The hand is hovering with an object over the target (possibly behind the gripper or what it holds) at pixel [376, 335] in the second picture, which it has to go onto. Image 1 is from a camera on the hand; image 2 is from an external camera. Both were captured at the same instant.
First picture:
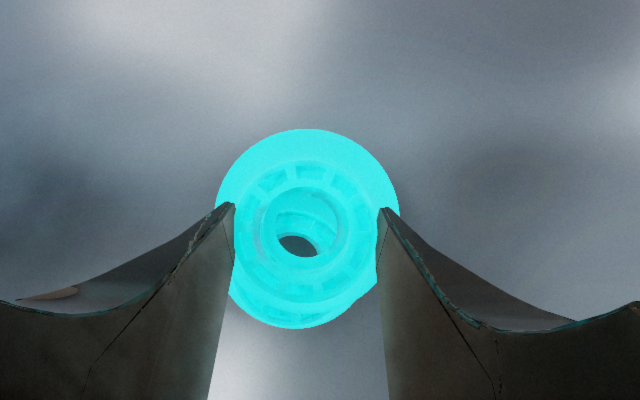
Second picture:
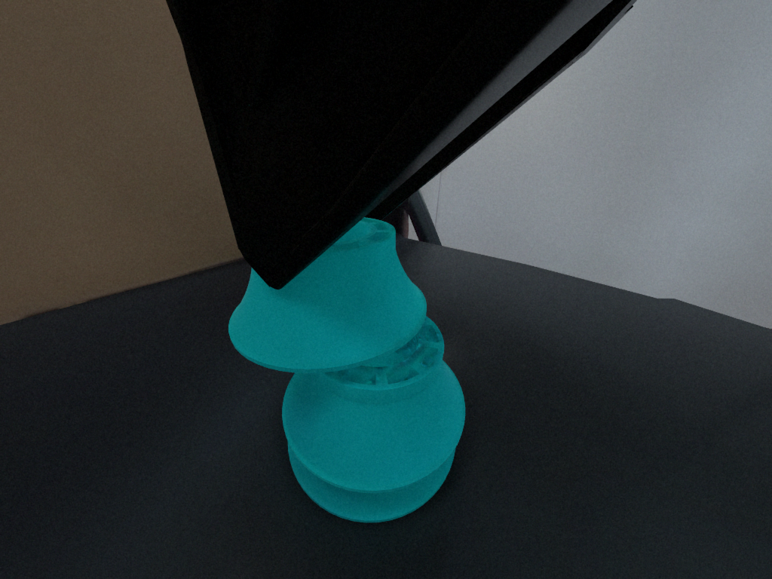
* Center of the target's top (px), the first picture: [290, 269]
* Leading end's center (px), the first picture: [306, 222]
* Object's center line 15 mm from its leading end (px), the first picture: [305, 227]
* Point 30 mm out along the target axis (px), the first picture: [284, 295]
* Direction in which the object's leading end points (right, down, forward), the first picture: [0.00, -0.08, 1.00]
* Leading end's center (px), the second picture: [333, 304]
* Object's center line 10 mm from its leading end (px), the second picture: [330, 277]
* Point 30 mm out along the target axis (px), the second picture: [378, 243]
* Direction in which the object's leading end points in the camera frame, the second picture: [0.01, 0.89, 0.46]
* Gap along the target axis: 4 mm
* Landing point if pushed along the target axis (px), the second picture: [334, 314]
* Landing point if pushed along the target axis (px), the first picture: [307, 220]

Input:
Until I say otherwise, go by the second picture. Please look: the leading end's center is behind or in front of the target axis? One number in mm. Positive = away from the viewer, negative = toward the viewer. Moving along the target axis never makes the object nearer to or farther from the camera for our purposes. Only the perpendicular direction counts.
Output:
13

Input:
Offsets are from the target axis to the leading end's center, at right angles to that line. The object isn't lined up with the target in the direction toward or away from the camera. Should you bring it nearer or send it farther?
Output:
Nearer

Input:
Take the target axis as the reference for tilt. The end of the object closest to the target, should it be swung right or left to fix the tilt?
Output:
It should be swung left.

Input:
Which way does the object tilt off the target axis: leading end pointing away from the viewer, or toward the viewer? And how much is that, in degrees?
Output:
1° toward

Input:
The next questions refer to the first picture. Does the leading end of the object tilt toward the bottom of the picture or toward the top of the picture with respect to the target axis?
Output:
Down
